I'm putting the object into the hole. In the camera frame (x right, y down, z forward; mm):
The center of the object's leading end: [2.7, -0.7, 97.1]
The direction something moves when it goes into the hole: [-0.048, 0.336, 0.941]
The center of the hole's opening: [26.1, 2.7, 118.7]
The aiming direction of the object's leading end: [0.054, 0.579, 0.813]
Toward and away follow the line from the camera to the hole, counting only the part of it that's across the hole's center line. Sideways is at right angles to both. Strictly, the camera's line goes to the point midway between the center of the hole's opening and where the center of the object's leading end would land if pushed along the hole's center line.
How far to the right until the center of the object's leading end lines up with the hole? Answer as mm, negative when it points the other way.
19

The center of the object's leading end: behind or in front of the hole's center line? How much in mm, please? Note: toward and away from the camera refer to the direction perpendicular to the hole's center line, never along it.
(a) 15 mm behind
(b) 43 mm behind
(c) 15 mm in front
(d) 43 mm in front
c

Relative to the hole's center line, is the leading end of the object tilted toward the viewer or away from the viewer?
Toward

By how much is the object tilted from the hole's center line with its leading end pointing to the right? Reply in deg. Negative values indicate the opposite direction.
13
